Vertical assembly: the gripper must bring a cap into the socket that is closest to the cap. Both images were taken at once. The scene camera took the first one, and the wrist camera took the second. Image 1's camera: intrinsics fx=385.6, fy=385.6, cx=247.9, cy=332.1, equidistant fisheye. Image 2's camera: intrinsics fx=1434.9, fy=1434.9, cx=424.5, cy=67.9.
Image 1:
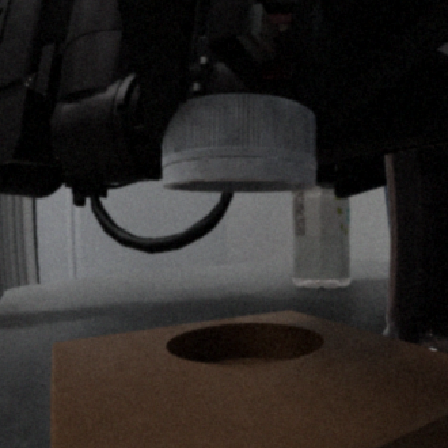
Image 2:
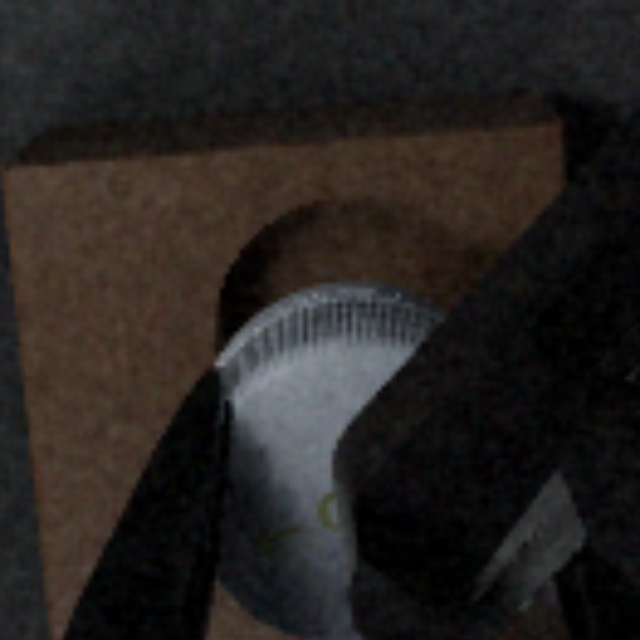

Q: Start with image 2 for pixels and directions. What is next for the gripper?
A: Swing the cap's rear end 4° toward the viewer, pivoting on its leading end. Then push it straight in.
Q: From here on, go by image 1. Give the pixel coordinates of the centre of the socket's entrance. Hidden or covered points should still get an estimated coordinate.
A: (245, 339)
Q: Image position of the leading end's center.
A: (239, 187)
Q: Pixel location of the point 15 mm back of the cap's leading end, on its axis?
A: (239, 115)
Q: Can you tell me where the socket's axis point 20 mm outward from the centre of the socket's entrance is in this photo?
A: (241, 242)
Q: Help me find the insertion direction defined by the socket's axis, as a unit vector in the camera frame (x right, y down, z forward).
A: [0.03, 0.97, 0.24]
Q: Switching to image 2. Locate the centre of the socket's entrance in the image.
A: (351, 330)
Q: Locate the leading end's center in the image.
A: (353, 426)
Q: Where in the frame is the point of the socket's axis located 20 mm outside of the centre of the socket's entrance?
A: (354, 386)
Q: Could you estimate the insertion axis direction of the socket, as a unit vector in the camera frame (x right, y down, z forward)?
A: [-0.07, -0.12, 0.99]
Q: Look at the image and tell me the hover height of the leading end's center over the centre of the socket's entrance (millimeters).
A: 31.1 mm
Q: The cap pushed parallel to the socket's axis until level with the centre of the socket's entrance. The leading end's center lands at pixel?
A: (349, 331)
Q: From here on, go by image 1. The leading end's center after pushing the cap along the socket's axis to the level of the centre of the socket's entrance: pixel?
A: (244, 340)
